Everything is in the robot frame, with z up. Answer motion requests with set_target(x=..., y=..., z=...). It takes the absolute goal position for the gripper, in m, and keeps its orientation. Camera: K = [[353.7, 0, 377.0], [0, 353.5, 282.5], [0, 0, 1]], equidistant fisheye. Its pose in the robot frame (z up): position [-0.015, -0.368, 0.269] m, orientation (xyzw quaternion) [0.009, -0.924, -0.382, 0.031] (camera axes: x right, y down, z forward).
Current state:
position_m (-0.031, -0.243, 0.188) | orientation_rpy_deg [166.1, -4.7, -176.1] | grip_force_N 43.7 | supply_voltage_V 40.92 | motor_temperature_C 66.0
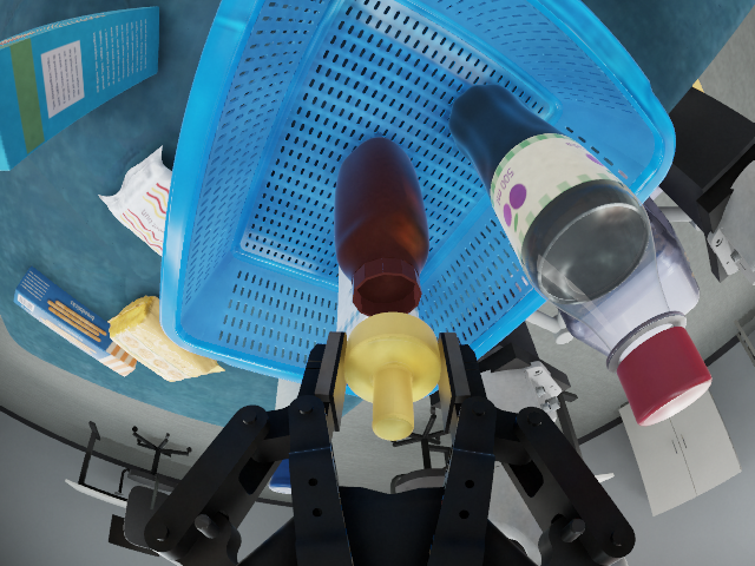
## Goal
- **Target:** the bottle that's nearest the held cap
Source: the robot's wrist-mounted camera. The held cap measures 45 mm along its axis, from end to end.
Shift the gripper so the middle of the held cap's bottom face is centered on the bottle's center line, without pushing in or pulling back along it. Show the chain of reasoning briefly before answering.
Now at (-0.031, -0.243, 0.188)
Move by (0.000, -0.002, 0.000)
x: -0.031 + 0.000 = -0.031
y: -0.243 - 0.002 = -0.245
z: 0.188 + 0.000 = 0.188
So: set_target(x=-0.031, y=-0.245, z=0.188)
